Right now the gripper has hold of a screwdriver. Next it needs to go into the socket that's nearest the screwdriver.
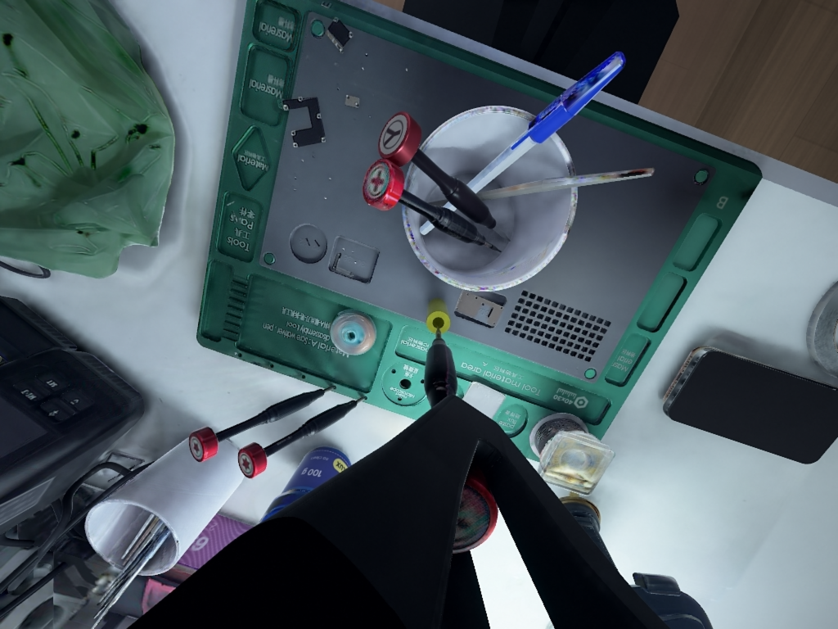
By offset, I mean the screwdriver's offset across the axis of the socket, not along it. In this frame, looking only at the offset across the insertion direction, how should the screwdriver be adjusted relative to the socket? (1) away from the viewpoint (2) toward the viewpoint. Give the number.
2
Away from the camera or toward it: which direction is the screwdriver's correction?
Toward the camera.
